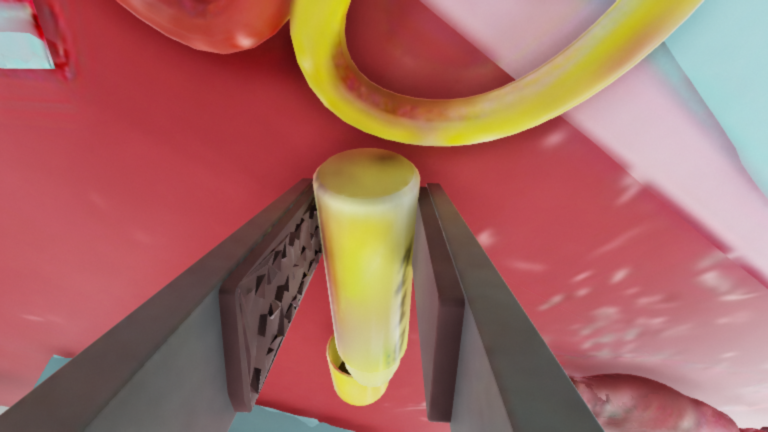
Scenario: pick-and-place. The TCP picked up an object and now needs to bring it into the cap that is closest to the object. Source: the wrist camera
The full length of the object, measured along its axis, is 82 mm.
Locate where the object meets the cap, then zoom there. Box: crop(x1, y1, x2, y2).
crop(240, 120, 540, 420)
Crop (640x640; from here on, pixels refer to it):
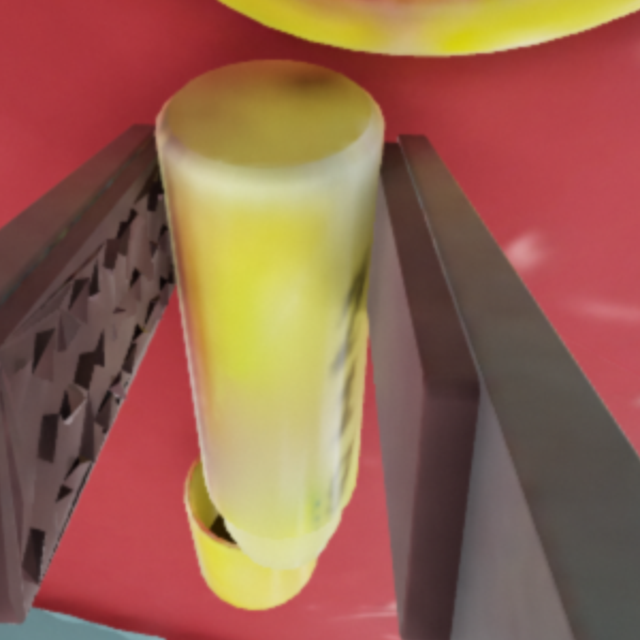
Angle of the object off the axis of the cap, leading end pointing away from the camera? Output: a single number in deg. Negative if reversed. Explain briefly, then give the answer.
If it were straight, the object would be seen about 25° from end-on
It's seen about 29° from end-on
Its tail end leans 29 - 25 = 4° away from the camera, so its leading end points towards the camera
Answer: -4
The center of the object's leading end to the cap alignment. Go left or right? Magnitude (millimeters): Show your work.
Leading end at (282, 520), cap at (252, 486)
Gap along the axis ≈ 1.3 mm
Pushed straight in, it lands at (283, 523)
Its miss has a component of 28.0 px right
Scale that way ≈ 5.7 px/mm
Offset = 28.0 / 5.7 = 4.9 mm
Answer: 4.9 mm left
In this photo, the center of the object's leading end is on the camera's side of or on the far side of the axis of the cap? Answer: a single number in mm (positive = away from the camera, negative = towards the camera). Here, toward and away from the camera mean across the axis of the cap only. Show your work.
Leading end at (282, 520), cap at (252, 486)
Gap along the axis ≈ 1.3 mm
Pushed straight in, it lands at (283, 523)
Its miss has a component of 40.5 px towards the camera
Scale that way ≈ 5.45 px/mm
Offset = 40.5 / 5.45 = 7.4 mm
Answer: -7.4
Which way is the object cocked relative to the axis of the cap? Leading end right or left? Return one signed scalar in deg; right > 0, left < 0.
-1
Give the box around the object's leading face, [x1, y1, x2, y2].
[233, 475, 333, 570]
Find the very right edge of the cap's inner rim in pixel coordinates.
(310, 480)
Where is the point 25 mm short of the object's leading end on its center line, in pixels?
(280, 433)
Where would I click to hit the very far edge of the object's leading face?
(278, 475)
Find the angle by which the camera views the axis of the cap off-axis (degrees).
28
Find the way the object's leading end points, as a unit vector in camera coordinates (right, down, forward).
[0.00, 0.78, 0.62]
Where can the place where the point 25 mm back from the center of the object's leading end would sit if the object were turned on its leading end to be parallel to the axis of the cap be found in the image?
(278, 443)
